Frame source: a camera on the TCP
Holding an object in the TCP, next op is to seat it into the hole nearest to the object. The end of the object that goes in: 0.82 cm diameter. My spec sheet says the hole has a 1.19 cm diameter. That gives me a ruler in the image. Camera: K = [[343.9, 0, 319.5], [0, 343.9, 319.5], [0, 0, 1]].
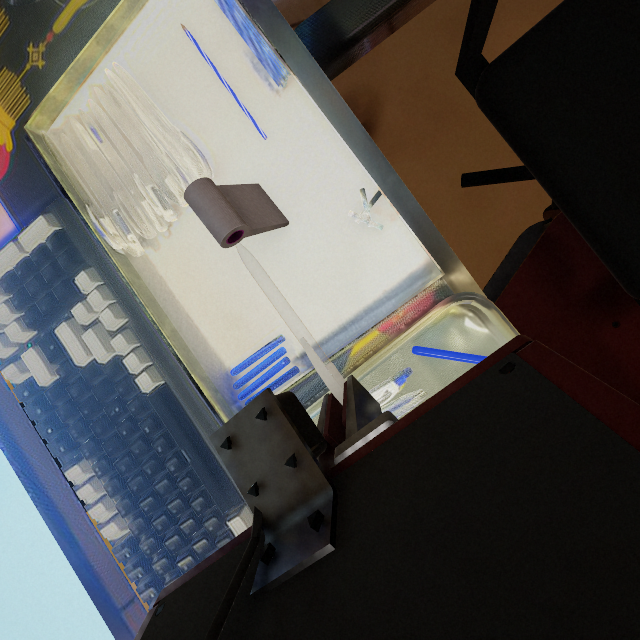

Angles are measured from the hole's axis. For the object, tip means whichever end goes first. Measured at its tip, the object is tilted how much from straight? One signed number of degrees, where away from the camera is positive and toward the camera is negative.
+10°
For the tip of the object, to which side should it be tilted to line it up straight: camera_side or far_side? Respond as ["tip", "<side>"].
["tip", "camera_side"]
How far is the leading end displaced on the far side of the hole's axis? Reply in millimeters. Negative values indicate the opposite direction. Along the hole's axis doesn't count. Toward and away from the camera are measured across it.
5.4
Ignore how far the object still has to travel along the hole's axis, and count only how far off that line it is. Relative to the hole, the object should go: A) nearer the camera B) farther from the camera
A
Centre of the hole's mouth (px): (235, 237)
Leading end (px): (237, 244)
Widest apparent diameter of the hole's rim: 18 px
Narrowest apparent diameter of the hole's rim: 8 px
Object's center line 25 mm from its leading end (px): (257, 272)
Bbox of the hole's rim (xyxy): [227, 230, 242, 243]
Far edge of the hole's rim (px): (237, 240)
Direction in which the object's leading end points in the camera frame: [-0.58, -0.77, 0.26]
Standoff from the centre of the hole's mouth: 2.5 mm
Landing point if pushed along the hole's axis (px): (235, 241)
